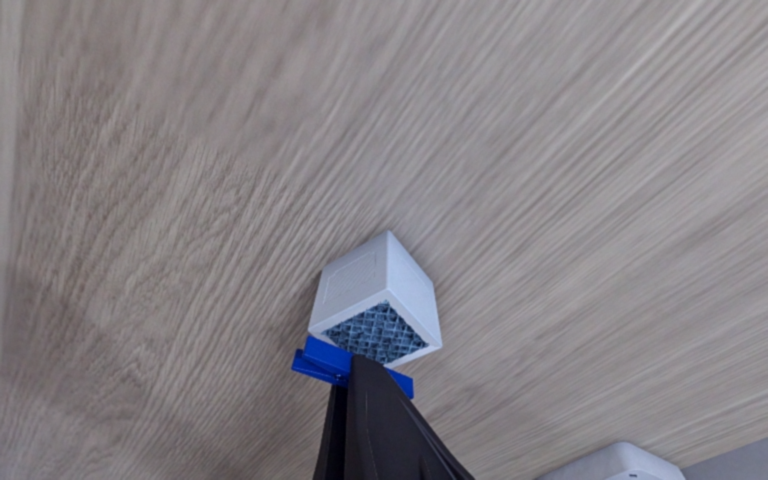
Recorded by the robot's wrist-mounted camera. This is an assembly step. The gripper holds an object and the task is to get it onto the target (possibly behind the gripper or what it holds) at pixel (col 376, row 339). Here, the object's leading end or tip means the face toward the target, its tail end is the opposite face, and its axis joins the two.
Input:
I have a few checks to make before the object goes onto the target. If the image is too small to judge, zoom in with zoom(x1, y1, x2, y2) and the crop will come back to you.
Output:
zoom(250, 180, 530, 460)
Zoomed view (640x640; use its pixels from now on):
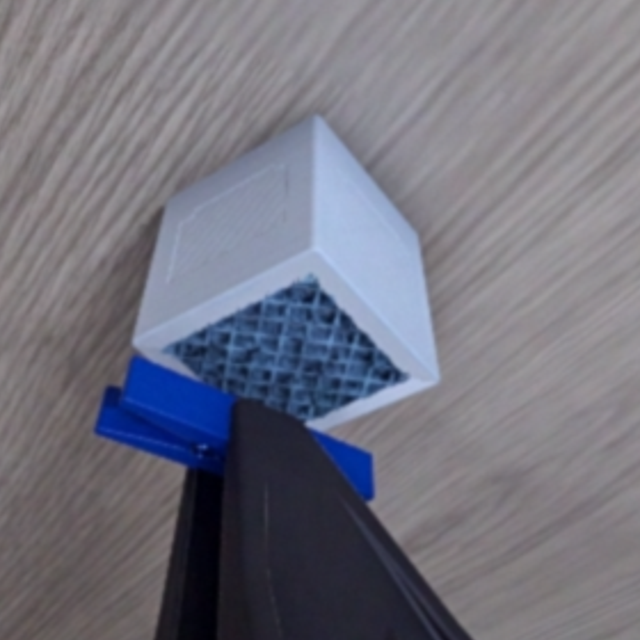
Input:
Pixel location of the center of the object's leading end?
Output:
(246, 418)
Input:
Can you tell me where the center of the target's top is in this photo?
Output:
(288, 363)
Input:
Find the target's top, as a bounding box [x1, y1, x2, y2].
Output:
[126, 244, 444, 457]
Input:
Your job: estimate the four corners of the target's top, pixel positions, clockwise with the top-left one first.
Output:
(126, 342), (316, 244), (444, 383), (265, 457)
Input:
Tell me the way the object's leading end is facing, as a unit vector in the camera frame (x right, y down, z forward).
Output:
[0.02, -0.61, 0.79]
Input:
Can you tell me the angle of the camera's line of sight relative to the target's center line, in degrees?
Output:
50 deg
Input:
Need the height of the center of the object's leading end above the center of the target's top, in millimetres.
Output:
12 mm
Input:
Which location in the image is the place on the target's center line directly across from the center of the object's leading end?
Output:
(285, 421)
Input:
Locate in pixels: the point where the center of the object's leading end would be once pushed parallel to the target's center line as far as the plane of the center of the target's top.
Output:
(251, 361)
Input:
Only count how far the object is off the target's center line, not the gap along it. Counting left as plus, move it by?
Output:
-6 mm
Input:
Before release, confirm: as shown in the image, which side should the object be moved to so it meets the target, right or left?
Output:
Right
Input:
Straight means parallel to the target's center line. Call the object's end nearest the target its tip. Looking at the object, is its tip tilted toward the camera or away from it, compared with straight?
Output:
toward
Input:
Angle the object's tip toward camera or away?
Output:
away
